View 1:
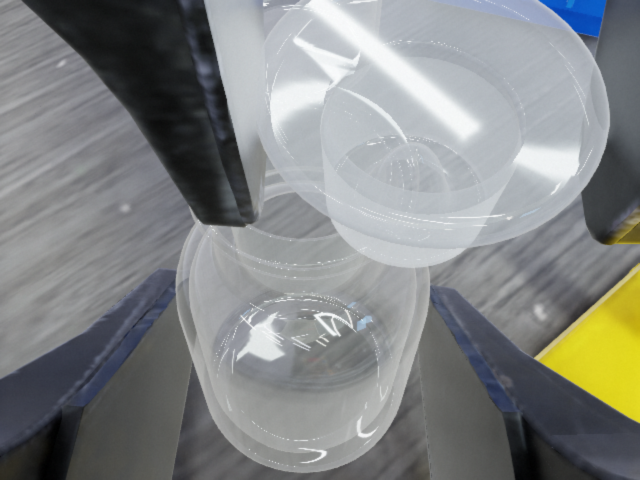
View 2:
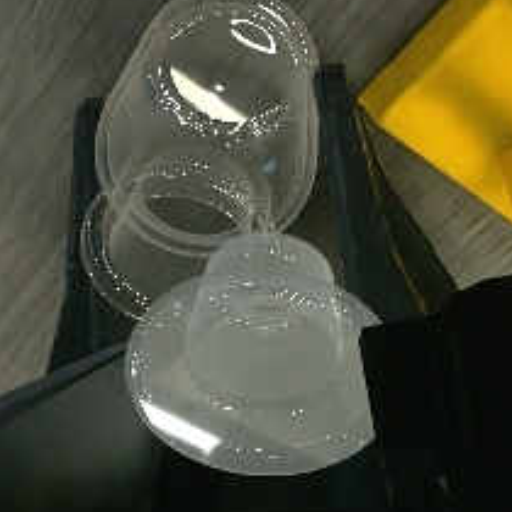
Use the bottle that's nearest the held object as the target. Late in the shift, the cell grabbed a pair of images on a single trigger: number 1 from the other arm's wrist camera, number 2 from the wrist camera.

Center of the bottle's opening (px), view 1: (301, 165)
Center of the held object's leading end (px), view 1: (405, 197)
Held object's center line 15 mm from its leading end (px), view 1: (421, 124)
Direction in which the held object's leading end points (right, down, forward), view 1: [-0.02, 0.51, 0.86]
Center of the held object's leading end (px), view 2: (268, 283)
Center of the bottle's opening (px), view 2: (178, 258)
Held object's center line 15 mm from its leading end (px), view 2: (263, 350)
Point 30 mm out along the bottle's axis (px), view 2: (140, 398)
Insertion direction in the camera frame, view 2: [0.07, -0.49, 0.87]
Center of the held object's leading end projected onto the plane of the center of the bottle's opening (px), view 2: (269, 277)
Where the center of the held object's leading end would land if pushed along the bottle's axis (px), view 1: (404, 204)
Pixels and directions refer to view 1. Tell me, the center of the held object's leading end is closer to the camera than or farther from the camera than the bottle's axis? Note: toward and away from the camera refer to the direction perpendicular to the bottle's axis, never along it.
Closer
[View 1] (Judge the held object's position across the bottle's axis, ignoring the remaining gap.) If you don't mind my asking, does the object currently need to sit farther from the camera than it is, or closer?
farther
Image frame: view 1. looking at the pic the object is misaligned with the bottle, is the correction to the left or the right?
to the left
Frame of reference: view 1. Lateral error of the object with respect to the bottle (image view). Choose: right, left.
Right
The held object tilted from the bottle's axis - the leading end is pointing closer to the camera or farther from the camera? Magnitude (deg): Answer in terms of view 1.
1 degree farther
